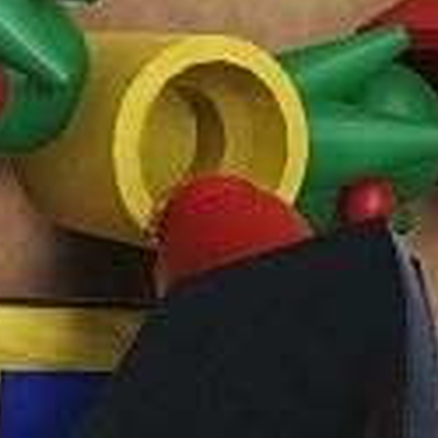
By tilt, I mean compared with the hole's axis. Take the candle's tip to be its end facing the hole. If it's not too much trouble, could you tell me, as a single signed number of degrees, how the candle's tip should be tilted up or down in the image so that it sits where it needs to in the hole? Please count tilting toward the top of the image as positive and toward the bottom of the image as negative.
-19°
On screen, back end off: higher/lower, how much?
Lower, 19°
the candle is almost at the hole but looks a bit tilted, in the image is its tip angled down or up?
its tip is angled up.
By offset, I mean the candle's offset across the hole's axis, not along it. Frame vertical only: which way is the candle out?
Toward the bottom
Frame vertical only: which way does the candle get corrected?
Toward the top
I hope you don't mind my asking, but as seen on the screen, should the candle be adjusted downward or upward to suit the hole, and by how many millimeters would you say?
Upward, 7.9 mm
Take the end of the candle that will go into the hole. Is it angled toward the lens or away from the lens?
Away from the lens
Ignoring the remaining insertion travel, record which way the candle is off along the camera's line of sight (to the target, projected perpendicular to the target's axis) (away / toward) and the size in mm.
Toward, 1.7 mm
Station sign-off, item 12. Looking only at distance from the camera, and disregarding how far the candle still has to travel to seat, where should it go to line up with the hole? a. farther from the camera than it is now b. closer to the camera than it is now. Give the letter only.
a
